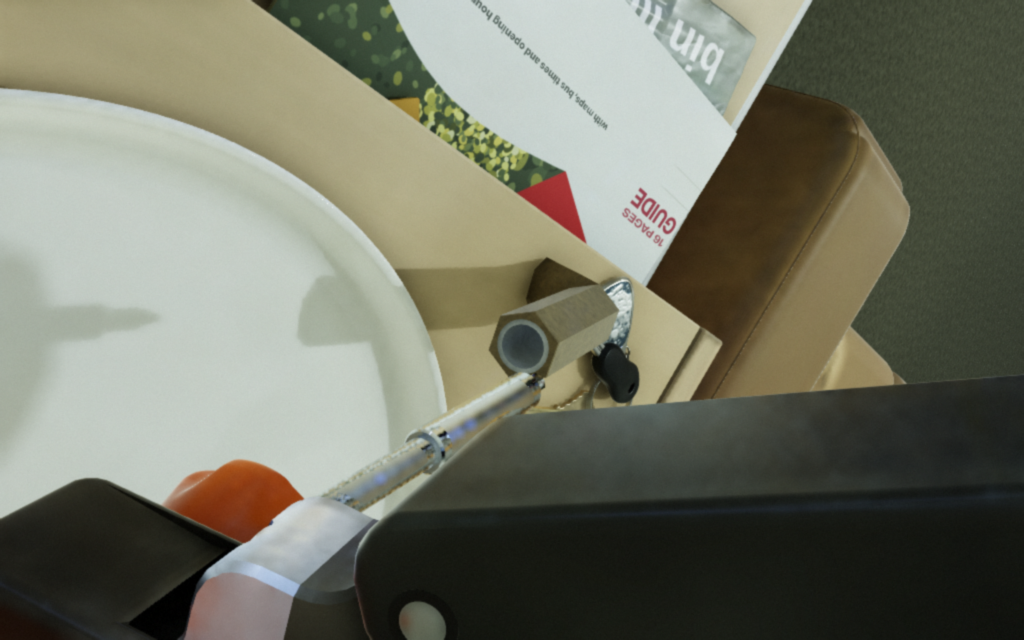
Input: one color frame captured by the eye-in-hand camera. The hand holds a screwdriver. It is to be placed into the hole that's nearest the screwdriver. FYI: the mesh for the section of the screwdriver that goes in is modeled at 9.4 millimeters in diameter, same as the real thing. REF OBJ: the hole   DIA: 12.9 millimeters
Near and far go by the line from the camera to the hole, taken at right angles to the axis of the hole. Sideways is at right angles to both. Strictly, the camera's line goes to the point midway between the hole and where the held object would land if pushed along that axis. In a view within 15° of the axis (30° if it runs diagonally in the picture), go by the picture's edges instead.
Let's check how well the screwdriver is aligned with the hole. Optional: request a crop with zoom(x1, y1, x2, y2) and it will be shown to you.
zoom(510, 240, 730, 460)
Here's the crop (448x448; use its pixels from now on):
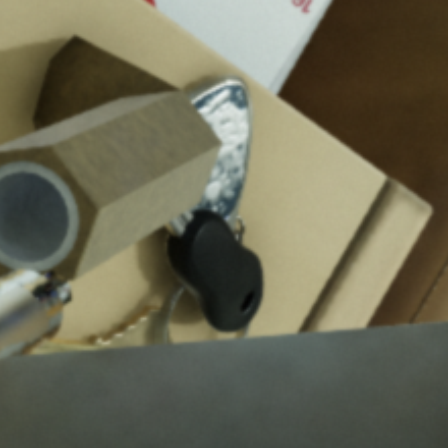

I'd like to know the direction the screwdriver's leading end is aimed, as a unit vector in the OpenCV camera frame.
[0.43, -0.19, 0.88]

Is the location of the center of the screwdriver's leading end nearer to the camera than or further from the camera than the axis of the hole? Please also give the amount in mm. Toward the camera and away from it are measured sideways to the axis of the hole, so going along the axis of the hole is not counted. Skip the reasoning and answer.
Nearer, 13 mm

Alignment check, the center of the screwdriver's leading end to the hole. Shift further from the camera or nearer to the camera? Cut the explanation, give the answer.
Further

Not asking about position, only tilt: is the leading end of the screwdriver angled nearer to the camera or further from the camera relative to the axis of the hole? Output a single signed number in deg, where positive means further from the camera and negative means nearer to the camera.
-3

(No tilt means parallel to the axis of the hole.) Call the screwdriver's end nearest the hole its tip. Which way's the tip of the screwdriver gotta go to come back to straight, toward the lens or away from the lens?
Away

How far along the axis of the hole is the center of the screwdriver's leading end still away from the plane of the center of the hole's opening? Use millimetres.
27 mm

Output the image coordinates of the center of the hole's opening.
(25, 217)

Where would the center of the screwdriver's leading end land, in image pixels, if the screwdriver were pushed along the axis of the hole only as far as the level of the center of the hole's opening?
(138, 239)

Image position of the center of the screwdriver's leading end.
(65, 284)
